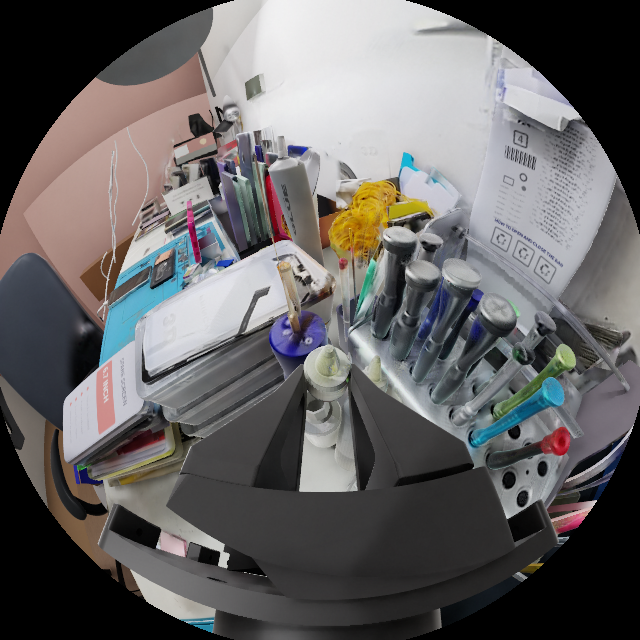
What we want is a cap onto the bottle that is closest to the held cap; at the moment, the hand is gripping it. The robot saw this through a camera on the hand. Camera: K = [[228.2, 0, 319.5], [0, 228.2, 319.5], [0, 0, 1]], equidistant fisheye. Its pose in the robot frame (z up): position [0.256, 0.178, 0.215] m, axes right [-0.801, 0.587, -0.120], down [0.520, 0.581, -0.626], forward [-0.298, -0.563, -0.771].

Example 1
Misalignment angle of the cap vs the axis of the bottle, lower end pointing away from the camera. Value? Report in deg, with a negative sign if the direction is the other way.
5
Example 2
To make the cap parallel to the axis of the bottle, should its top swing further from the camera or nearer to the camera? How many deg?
Further, 5 deg
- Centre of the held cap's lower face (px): (326, 382)
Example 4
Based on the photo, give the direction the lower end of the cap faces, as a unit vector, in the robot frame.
[0.04, -0.11, -0.99]
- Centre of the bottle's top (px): (313, 400)
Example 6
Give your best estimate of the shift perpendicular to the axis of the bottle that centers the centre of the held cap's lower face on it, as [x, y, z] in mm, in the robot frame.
[9.8, -5.0, 0.0]
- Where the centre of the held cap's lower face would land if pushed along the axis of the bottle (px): (330, 397)
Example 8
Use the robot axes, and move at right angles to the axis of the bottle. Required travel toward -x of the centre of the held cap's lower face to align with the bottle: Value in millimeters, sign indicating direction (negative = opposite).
-10
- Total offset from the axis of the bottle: 11 mm
